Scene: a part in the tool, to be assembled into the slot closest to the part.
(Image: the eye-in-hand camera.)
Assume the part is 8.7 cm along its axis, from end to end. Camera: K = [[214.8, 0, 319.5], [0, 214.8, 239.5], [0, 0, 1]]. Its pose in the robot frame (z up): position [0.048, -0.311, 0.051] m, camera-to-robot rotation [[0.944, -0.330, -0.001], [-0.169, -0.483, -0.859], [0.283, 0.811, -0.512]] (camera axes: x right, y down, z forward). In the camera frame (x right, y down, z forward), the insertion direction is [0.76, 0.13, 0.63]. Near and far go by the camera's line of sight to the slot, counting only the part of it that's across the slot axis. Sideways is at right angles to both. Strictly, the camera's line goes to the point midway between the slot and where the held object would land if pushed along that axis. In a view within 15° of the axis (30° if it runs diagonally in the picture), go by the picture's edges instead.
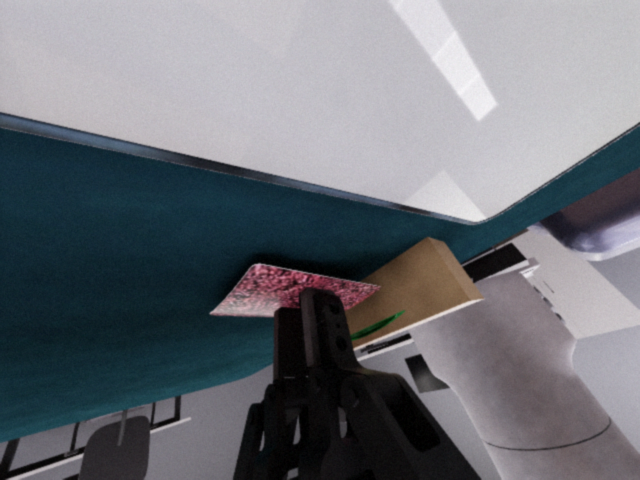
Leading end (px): (352, 305)
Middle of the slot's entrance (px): (366, 332)
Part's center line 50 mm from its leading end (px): (293, 300)
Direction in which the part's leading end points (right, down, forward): [0.76, 0.24, 0.60]
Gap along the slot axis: 13 mm
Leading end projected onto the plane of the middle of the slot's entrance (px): (363, 304)
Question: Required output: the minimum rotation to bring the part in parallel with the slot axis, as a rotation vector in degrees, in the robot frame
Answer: [4, 4, 2]
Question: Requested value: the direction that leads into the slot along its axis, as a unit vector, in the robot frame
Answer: [0.68, -0.74, 0.00]
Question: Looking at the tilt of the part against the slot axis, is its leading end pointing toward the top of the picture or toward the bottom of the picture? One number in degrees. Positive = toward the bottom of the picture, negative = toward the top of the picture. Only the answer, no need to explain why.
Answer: 6.4
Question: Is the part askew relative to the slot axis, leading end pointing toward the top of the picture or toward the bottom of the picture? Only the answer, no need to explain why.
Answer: Down
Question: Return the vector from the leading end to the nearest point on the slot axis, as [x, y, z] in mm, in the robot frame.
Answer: [-5.5, -5.0, 17.9]
